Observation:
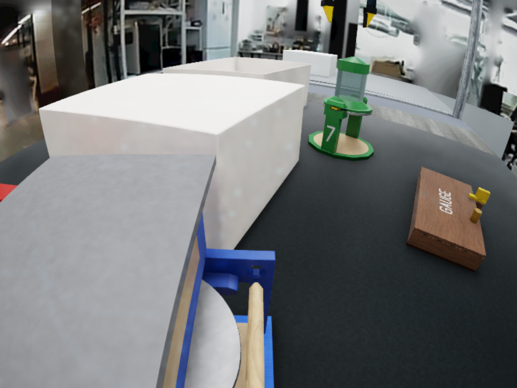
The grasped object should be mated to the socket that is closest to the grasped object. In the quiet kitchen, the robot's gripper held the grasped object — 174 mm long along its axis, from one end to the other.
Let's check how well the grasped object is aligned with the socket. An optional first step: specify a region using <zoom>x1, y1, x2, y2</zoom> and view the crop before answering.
<zoom>200, 240, 300, 340</zoom>
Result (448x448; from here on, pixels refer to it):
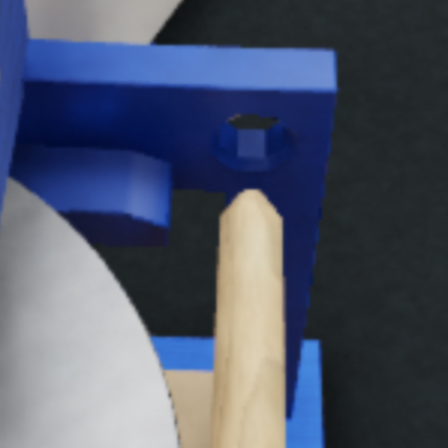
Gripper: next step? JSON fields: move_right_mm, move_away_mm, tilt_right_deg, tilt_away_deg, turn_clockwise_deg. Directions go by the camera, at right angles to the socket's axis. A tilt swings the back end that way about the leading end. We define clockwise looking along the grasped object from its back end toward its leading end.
{"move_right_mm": 0.2, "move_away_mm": -1.7, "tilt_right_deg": 0, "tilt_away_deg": 12, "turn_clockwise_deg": 0}
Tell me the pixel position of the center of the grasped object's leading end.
(251, 197)
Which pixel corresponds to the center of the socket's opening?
(253, 143)
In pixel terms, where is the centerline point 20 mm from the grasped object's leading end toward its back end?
(249, 302)
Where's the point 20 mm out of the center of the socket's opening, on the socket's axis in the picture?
(252, 261)
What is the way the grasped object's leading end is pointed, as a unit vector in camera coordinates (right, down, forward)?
[0.00, -0.37, 0.93]
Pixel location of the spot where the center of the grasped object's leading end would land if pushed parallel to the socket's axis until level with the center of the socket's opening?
(251, 150)
